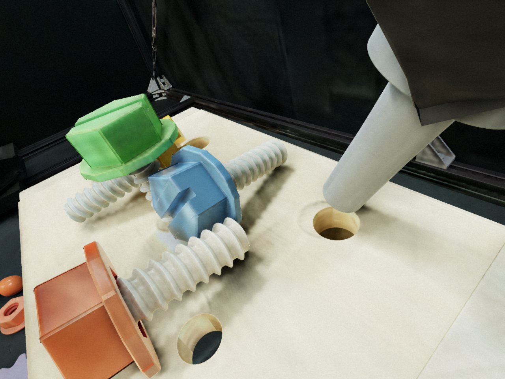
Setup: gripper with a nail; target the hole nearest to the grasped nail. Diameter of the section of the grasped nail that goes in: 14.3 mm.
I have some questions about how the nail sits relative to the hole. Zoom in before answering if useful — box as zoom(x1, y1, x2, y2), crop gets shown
zoom(230, 70, 460, 300)
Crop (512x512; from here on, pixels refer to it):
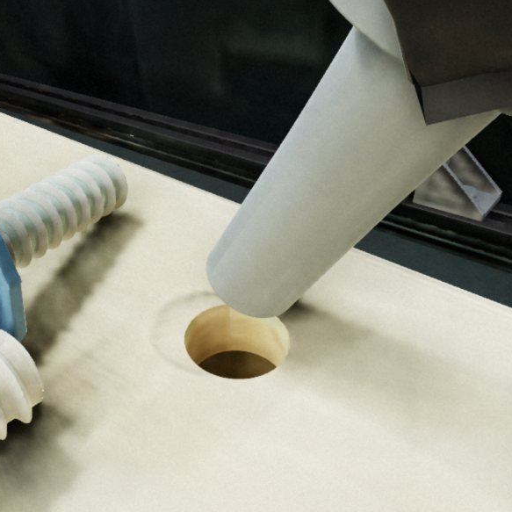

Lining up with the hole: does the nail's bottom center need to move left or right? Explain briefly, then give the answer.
Bottom at (248, 279), hole at (235, 338)
Gap along the axis ≈ 7.0 mm
Pushed straight in, it lands at (249, 311)
Its miss has a component of 13.9 px right
Scale that way ≈ 6.73 px/mm
Offset = 13.9 / 6.73 = 2.1 mm
Answer: Left

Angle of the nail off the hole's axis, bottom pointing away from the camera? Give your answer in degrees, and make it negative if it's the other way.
11

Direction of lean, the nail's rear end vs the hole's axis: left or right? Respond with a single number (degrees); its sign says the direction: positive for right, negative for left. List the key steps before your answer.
Bottom at (248, 279)
30 mm back along its center line: (371, 132)
If it were straight, that would be at (247, 95)
The difference has a component of 121.7 px right
At about 9.39 px/mm, that's 121.7 / 9.39 = 13.0 mm
Its rear end leans asin(13.0 / 30) = 26° that way, so its bottom points left
Answer: 26

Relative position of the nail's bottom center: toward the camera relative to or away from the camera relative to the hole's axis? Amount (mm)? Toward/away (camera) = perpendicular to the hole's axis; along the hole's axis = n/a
Away, 5.9 mm

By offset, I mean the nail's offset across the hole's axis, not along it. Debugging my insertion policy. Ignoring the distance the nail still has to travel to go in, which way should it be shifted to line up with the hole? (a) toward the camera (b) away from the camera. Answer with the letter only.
a

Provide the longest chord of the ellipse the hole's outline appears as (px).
105 px

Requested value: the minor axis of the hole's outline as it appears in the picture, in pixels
75 px

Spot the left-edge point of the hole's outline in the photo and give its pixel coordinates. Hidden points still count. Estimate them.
(184, 337)

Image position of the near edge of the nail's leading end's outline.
(246, 316)
